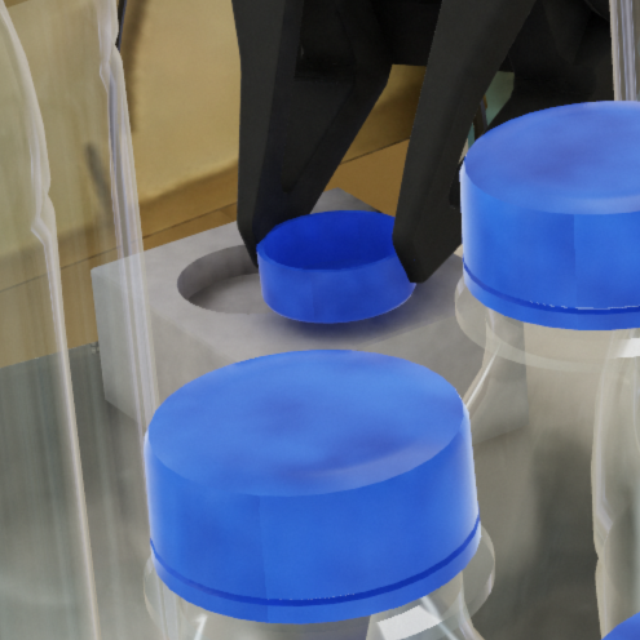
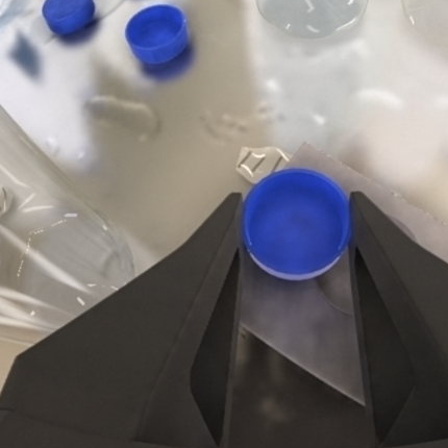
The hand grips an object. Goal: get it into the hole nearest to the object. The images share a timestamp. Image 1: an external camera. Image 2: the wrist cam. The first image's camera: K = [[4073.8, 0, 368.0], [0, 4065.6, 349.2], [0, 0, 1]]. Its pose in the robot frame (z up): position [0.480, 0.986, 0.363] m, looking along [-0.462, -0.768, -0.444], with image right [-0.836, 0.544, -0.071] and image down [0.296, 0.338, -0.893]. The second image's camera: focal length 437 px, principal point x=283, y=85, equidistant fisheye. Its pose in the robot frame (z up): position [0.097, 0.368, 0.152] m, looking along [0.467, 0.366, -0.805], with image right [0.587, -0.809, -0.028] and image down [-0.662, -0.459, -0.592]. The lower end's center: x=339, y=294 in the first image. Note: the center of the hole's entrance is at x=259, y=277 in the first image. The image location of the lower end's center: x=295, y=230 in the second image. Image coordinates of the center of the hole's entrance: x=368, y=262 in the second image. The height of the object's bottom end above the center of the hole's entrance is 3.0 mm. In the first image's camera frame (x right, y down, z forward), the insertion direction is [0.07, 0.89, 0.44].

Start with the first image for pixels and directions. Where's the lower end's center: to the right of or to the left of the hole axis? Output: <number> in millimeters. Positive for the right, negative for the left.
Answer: 15
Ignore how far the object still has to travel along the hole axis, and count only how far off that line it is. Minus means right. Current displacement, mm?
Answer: -15 mm
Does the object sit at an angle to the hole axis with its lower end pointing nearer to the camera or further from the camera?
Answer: nearer
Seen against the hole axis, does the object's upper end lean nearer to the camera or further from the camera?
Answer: further
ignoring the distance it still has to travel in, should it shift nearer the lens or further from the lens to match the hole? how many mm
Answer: further from the lens, 17 mm
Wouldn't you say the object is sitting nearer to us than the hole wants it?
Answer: Yes
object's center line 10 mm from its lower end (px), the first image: x=335, y=245
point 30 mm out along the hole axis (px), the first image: x=246, y=134
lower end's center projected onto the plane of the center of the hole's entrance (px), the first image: x=340, y=308
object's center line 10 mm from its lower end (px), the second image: x=296, y=220
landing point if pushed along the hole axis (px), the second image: x=295, y=233
